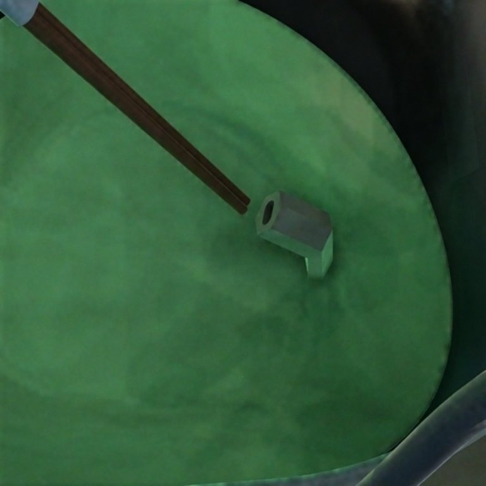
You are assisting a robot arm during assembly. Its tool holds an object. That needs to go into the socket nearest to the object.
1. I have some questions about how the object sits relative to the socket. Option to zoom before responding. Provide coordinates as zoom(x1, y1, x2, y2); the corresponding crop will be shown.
zoom(170, 150, 300, 280)
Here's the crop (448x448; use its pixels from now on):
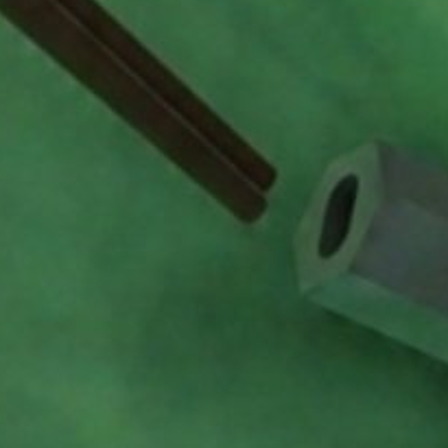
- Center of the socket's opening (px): (338, 216)
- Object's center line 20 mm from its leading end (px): (146, 94)
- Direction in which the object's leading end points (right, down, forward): [0.60, 0.53, 0.60]
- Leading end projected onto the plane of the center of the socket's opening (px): (319, 224)

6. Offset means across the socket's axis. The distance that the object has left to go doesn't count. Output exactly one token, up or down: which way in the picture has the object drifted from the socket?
down

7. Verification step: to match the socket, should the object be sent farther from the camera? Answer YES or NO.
NO

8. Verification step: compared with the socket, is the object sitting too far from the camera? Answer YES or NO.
YES

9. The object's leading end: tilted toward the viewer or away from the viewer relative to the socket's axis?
Away

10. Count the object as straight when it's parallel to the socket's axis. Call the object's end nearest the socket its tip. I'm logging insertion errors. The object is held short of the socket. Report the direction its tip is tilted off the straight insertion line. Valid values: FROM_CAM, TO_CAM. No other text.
FROM_CAM

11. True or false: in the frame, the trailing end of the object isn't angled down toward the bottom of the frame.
True
